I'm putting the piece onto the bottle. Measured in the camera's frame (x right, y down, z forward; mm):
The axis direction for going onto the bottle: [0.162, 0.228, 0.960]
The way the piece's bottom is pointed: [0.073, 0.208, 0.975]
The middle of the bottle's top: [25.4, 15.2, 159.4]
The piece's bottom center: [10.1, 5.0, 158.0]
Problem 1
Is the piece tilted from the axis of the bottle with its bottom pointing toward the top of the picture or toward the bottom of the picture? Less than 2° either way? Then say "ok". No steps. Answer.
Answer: ok
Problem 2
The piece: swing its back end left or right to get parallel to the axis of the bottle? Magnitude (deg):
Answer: 5° left
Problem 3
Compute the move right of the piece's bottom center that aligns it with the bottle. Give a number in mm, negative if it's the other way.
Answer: 15
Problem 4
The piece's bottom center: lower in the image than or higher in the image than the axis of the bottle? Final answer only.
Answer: higher
